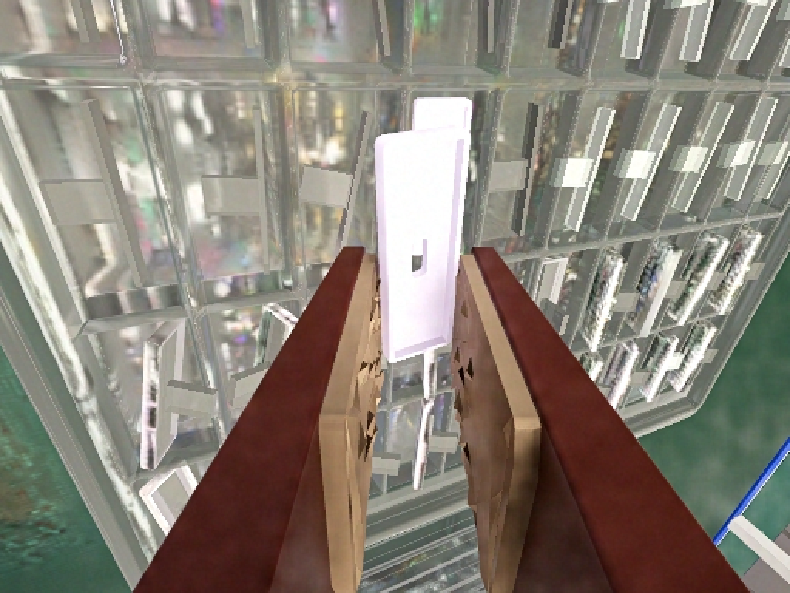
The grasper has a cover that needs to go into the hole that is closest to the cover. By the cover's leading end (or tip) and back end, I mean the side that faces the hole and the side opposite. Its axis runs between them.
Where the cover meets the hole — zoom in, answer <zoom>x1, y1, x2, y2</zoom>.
<zoom>150, 40, 610, 500</zoom>
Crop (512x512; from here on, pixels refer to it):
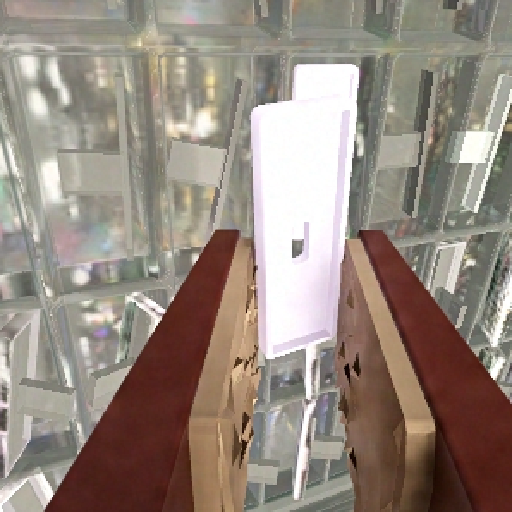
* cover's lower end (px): x=295, y=237
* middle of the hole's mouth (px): x=224, y=173
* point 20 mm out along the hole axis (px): x=264, y=212
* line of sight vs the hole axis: 26°
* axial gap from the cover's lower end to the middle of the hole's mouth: 32.5 mm
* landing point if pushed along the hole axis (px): x=219, y=165
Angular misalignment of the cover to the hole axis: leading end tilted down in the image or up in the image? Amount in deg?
up, 4°
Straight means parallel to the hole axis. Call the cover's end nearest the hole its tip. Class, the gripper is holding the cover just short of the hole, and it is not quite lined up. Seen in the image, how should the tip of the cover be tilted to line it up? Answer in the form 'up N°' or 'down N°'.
down 4°
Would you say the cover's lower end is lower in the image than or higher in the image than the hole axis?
higher
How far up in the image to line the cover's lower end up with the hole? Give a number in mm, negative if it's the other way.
-1.6
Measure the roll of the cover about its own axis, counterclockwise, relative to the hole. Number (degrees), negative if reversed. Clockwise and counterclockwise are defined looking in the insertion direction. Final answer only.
5
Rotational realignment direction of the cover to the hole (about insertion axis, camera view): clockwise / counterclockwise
clockwise
